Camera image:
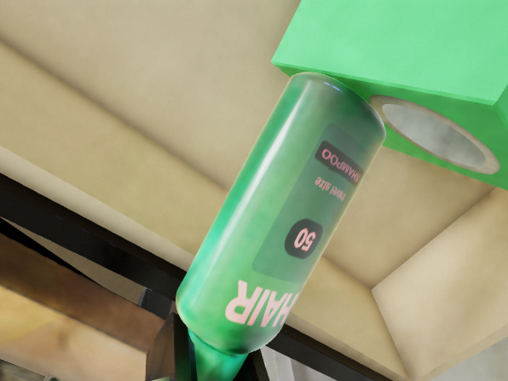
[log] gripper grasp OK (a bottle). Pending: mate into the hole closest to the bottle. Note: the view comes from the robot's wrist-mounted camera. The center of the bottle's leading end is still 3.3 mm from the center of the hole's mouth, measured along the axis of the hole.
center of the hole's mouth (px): (433, 138)
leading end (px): (344, 102)
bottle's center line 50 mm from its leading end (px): (269, 241)
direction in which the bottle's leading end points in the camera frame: [0.47, -0.88, -0.09]
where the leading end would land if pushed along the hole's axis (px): (349, 92)

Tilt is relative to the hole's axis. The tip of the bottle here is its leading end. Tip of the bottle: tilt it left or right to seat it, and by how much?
Right by 2°

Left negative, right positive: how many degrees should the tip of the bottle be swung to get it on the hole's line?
2°

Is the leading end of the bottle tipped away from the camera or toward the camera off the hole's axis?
away

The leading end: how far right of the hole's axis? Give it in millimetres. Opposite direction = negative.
-29

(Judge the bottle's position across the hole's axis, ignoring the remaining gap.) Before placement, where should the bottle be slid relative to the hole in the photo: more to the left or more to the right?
It should be slid more to the right.
